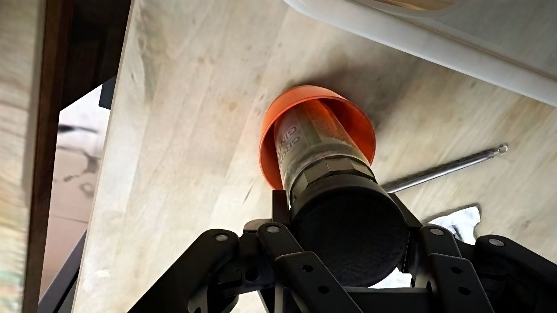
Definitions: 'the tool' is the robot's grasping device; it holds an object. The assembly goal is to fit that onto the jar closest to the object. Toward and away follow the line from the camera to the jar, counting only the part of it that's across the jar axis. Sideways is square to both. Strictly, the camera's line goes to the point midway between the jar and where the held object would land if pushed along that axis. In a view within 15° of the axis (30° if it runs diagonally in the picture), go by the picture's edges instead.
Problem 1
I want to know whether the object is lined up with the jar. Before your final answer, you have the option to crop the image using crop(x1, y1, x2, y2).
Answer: crop(260, 113, 460, 313)
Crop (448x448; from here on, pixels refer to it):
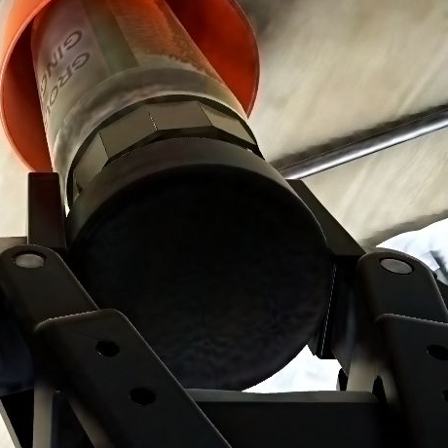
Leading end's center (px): (181, 250)
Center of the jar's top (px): (179, 213)
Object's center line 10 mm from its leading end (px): (192, 277)
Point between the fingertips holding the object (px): (159, 211)
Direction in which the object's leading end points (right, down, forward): [-0.02, -0.29, 0.96]
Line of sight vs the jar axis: 39°
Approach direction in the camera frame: [-0.11, -0.44, 0.89]
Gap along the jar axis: 11 mm
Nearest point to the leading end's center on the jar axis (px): (194, 245)
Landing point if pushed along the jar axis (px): (167, 219)
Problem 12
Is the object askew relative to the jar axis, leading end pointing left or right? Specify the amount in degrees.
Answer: 1° right
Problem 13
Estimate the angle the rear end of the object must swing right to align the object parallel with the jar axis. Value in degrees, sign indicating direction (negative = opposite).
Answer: +1
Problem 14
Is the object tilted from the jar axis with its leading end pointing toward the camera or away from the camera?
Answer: Away
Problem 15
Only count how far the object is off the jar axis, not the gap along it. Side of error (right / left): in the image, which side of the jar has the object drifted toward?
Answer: Left
